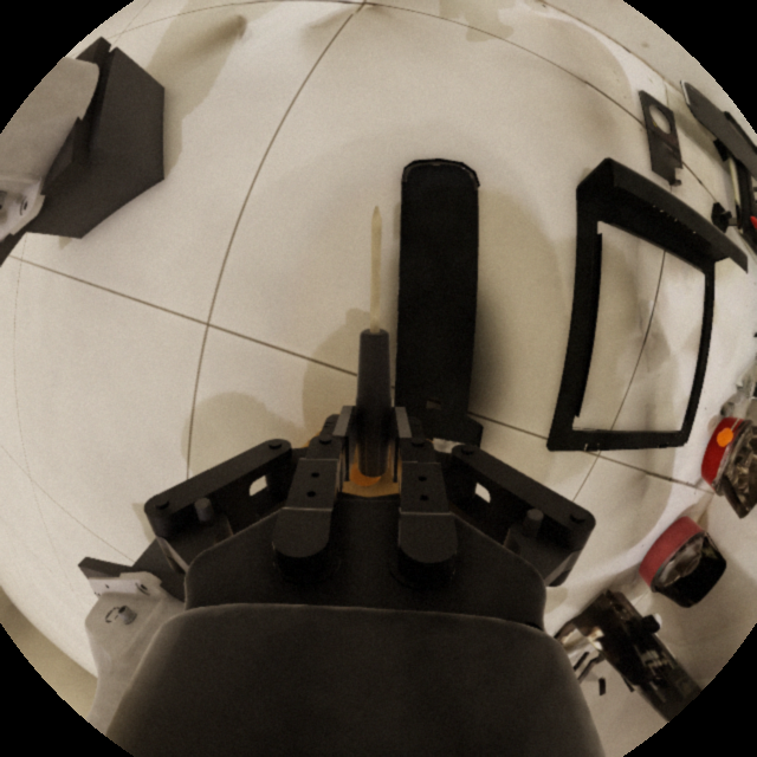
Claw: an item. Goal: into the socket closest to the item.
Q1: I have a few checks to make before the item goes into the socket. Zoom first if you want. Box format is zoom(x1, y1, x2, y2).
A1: zoom(310, 360, 460, 510)
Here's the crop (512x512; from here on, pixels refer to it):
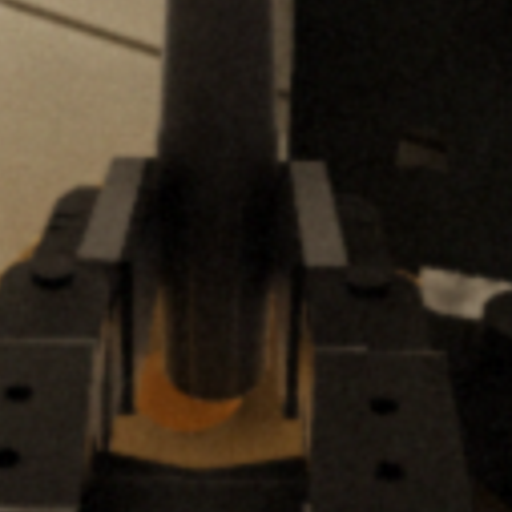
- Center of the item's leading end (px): [215, 375]
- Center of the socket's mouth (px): [187, 386]
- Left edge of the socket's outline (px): [131, 384]
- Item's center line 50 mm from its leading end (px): [218, 119]
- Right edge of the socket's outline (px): [243, 388]
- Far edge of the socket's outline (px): [189, 344]
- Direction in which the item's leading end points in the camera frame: [-0.02, 0.89, 0.46]
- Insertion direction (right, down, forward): [-0.04, 0.83, 0.56]
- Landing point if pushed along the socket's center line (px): [214, 385]
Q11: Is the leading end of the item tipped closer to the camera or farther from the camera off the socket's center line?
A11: Closer
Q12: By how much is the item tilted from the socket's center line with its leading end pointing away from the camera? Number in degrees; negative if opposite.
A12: -7
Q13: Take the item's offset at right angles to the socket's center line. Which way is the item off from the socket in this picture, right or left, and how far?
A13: Right, 4.6 mm
